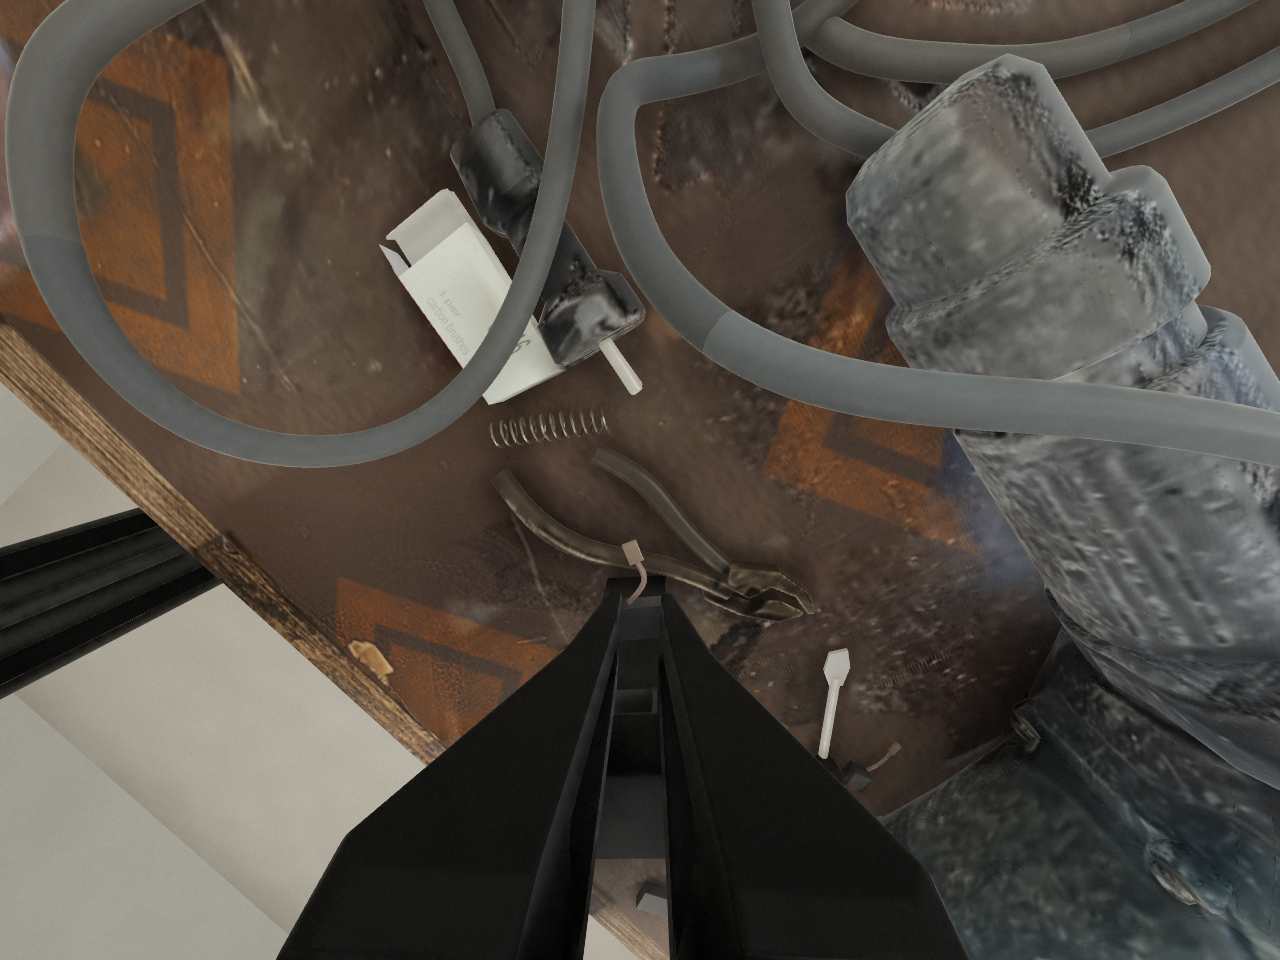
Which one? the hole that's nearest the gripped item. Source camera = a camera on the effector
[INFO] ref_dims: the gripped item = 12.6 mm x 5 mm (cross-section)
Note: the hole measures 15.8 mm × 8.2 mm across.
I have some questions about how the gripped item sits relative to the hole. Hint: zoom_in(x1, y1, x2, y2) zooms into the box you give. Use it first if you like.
zoom_in(530, 480, 800, 750)
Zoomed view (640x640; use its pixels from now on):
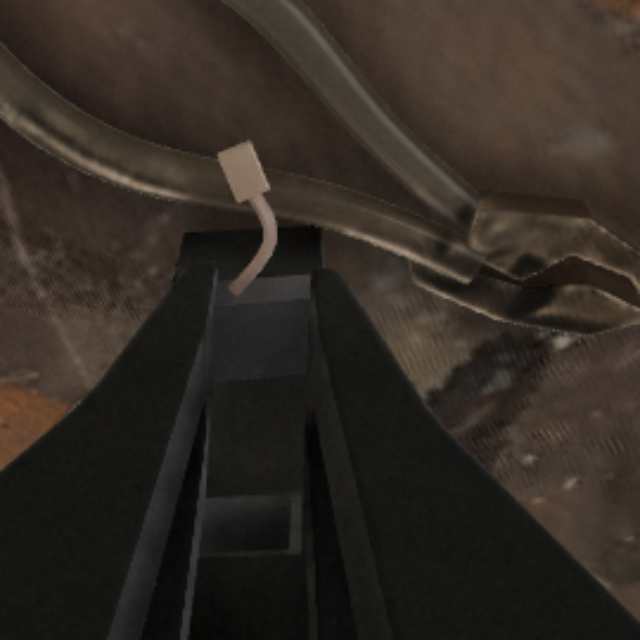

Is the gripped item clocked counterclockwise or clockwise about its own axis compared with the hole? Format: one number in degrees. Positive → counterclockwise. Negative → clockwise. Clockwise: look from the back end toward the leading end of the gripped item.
11.6

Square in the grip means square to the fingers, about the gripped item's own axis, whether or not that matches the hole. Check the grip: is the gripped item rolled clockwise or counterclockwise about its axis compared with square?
counterclockwise

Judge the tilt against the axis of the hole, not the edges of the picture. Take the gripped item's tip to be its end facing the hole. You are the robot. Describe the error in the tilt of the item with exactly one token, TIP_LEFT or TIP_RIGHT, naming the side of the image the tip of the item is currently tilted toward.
TIP_LEFT

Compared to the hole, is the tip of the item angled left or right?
Left.

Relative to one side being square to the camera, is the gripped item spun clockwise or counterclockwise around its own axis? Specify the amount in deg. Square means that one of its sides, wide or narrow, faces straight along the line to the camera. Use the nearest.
counterclockwise, 9.1°

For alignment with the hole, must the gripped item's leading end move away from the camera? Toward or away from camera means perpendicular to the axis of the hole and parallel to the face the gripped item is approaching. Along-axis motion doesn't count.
no

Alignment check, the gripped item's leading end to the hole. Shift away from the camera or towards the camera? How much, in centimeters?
towards, 0.1 cm
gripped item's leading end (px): (259, 365)
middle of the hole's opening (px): (225, 523)
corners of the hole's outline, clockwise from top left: (165, 499), (291, 494), (289, 549), (156, 554)
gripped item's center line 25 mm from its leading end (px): (261, 169)
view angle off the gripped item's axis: 53.2°
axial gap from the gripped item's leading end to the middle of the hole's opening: 2.1 cm
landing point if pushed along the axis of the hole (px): (275, 509)
